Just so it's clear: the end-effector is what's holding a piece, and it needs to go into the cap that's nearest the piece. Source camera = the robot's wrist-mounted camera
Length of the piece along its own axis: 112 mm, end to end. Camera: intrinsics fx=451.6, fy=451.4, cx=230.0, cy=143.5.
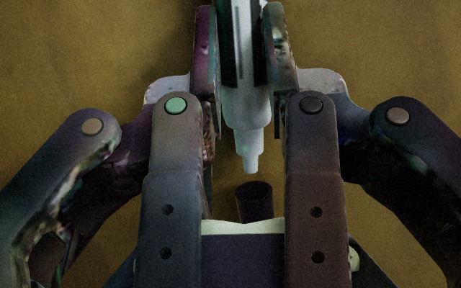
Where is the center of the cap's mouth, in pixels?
[253, 191]

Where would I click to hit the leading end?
[251, 170]

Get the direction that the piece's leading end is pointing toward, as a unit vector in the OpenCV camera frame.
[0.07, 0.88, 0.48]

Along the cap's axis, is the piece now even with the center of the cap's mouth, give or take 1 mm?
No

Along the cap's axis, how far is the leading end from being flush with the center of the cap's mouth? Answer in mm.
9.4 mm

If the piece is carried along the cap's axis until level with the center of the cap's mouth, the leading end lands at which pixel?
[254, 191]

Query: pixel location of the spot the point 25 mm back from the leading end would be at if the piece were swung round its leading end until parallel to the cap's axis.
[242, 108]

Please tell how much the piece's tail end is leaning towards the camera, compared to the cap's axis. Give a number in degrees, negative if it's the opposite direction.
+1

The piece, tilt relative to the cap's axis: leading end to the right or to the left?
Left
